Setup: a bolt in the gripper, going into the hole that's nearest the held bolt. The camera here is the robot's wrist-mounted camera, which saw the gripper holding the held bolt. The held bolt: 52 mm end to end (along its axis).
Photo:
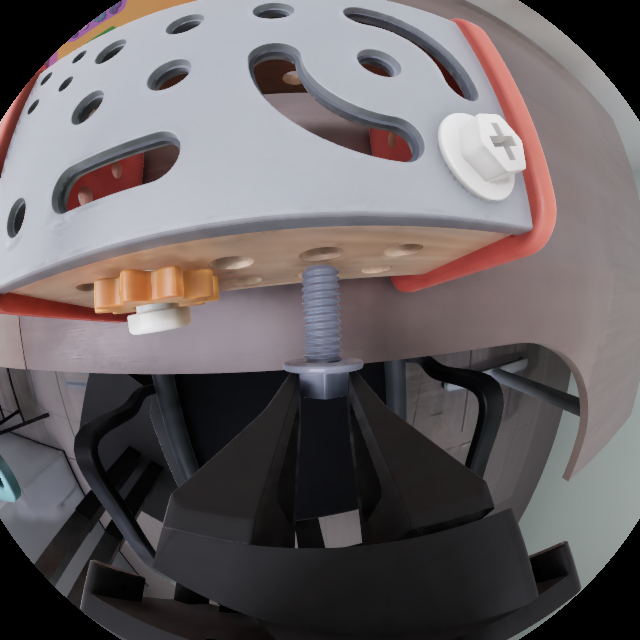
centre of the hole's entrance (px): (321,254)
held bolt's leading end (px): (321,268)
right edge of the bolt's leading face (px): (338,267)
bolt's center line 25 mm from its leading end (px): (323,328)
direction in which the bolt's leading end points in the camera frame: [-0.03, -1.00, 0.05]
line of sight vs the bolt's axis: 76°
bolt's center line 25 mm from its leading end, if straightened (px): (328,327)
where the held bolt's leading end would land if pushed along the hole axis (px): (320,260)
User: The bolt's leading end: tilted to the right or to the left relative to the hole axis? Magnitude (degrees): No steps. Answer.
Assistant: 5° right
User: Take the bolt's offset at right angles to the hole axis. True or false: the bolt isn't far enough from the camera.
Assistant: False
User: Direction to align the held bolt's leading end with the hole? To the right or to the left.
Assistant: right
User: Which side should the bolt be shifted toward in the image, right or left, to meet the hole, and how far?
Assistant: Right, 0.7 mm
